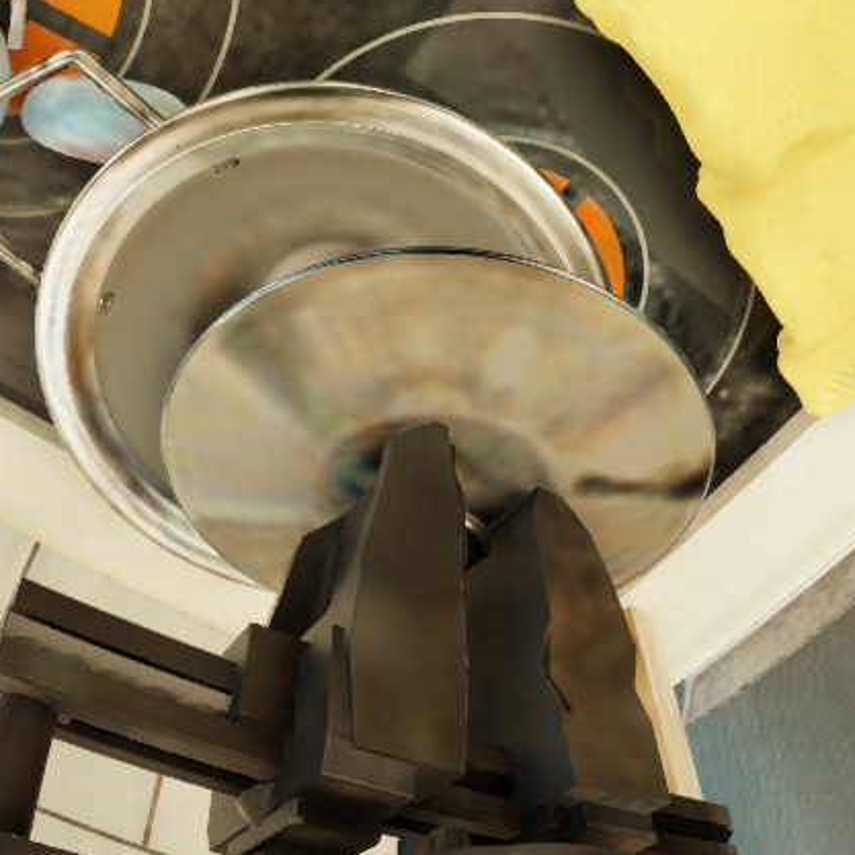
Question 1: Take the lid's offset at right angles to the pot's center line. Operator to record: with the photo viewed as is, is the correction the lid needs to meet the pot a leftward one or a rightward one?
Leftward

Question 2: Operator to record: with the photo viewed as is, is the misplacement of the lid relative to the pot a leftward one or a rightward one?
Rightward

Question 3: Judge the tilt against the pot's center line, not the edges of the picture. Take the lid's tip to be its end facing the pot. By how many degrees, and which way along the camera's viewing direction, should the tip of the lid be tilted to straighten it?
11° away from the camera

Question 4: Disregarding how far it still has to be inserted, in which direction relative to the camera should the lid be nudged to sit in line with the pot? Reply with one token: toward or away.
toward
